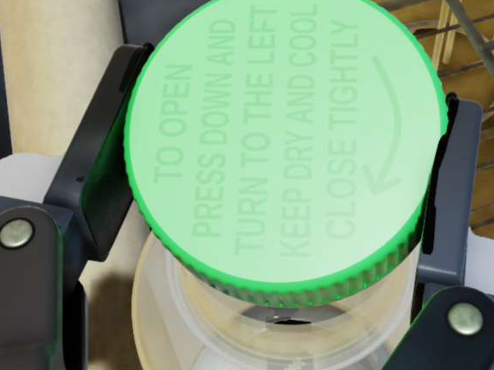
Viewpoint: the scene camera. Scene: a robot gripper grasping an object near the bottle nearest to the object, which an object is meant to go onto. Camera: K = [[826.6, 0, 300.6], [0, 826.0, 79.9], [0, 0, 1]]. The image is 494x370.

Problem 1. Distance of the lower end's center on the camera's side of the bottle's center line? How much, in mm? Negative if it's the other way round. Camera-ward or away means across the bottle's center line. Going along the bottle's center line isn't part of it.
-5.8
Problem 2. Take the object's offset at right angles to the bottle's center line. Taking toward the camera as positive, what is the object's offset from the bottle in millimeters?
-5.8 mm
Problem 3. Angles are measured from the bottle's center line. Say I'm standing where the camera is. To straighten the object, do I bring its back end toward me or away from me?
Away
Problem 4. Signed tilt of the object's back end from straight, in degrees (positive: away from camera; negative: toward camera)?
-15.7°
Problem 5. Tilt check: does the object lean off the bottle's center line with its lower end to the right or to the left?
Right
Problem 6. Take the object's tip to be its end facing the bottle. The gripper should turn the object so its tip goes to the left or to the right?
So the tip goes to the left.
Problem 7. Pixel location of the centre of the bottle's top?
(292, 211)
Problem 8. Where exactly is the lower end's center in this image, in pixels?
(292, 150)
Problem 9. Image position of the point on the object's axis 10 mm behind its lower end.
(286, 134)
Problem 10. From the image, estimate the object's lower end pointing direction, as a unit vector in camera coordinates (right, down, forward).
[0.09, 0.36, 0.93]
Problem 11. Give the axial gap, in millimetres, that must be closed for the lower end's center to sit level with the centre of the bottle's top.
14.0 mm
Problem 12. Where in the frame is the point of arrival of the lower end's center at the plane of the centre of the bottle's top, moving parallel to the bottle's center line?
(293, 186)
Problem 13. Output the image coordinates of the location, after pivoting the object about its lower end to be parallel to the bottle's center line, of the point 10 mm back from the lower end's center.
(291, 121)
